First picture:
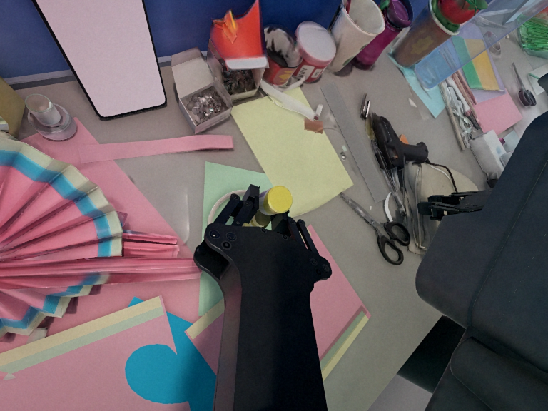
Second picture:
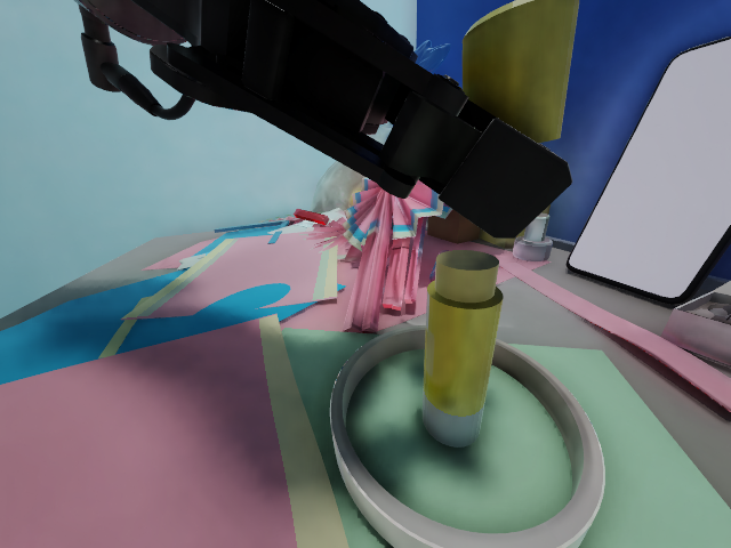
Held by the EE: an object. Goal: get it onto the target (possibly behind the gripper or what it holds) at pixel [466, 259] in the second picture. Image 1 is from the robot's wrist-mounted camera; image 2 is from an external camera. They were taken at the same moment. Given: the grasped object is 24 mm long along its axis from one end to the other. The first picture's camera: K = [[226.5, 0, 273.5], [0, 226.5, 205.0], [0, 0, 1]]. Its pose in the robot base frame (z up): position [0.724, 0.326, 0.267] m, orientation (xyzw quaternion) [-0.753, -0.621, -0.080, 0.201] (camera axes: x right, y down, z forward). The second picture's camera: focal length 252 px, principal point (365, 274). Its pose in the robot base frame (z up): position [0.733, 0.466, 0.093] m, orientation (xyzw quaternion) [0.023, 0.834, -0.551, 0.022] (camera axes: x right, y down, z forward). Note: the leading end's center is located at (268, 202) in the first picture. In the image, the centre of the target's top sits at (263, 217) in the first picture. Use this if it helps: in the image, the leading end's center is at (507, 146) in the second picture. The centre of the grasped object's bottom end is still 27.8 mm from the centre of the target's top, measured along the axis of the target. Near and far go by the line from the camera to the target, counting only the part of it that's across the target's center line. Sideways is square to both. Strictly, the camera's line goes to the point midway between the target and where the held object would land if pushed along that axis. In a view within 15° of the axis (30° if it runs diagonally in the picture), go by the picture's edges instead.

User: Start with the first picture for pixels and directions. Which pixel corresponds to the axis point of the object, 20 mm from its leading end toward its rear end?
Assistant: (278, 199)
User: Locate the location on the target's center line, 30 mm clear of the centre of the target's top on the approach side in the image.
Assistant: (275, 211)
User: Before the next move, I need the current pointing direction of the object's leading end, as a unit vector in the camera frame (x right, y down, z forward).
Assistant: [-0.42, 0.11, 0.90]
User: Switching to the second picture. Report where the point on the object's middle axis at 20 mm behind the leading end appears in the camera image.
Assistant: (514, 42)
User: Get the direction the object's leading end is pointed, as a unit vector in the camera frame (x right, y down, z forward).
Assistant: [0.16, 0.89, 0.42]
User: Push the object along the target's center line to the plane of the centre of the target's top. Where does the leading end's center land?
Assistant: (492, 253)
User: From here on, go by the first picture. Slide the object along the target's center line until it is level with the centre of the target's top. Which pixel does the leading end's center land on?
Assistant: (258, 209)
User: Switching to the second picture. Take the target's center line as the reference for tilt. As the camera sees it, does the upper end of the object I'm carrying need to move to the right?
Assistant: Yes
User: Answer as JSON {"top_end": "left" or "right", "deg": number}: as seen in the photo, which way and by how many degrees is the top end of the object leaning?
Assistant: {"top_end": "left", "deg": 5}
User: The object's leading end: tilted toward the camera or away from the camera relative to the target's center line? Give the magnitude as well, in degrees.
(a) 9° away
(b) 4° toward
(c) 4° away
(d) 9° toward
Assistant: c
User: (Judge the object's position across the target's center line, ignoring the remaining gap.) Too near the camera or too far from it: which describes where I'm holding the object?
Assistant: Too far from it.
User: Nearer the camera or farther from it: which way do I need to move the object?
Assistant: Nearer the camera.
